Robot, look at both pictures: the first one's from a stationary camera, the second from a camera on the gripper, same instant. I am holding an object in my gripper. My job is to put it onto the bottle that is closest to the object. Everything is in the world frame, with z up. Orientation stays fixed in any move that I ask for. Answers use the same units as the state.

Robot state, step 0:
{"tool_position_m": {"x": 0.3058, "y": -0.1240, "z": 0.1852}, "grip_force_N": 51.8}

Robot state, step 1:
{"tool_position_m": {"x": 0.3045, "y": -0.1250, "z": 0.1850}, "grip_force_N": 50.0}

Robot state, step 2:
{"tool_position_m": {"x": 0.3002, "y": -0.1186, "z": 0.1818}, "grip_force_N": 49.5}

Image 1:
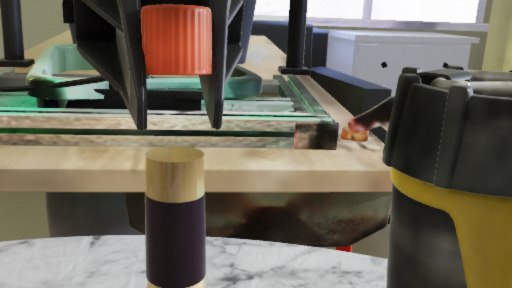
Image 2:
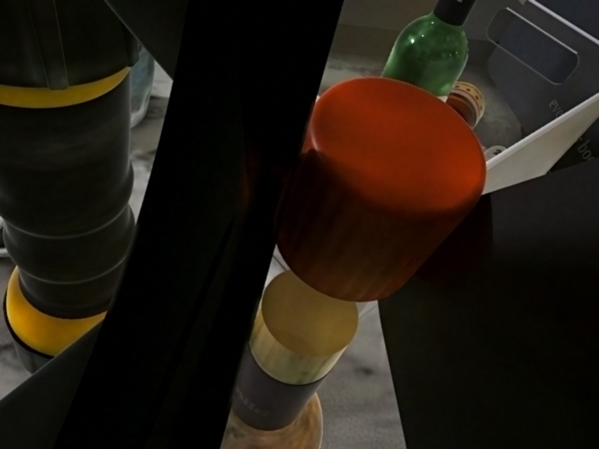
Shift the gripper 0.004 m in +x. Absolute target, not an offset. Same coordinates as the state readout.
{"x": 0.3042, "y": -0.1186, "z": 0.1818}
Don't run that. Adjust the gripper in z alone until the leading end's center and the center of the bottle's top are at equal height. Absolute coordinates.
{"x": 0.3002, "y": -0.1186, "z": 0.1541}
